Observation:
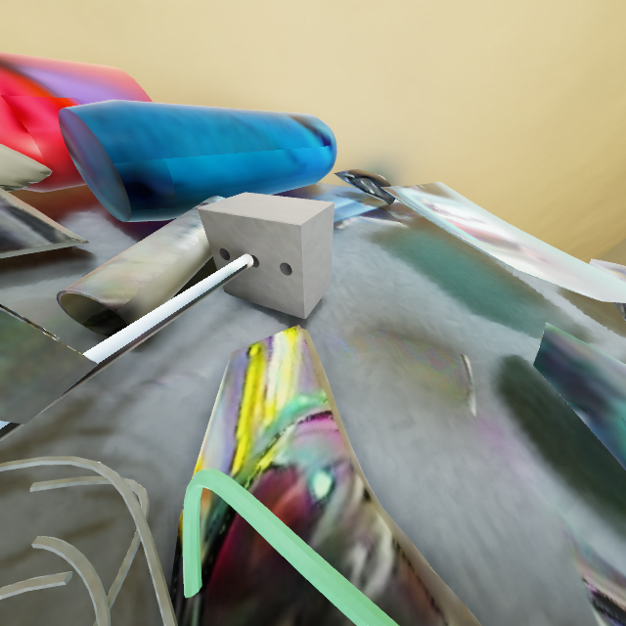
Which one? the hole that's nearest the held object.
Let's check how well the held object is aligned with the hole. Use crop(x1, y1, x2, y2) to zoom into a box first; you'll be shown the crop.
crop(170, 220, 270, 320)
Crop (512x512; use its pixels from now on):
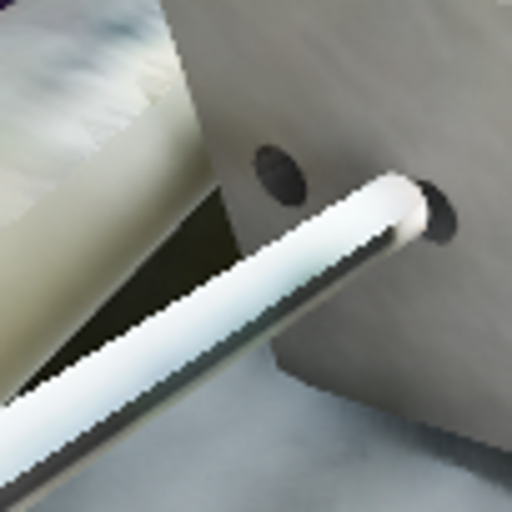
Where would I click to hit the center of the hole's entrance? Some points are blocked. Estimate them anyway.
(428, 212)
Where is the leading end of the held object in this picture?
(404, 202)
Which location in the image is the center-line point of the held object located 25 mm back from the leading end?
(261, 296)
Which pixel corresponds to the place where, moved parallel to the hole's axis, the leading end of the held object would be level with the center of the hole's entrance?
(409, 199)
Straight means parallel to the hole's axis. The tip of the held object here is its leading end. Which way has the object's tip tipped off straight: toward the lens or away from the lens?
Away from the lens, by 2°.
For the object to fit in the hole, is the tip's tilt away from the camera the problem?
Yes
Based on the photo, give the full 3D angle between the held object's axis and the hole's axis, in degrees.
2
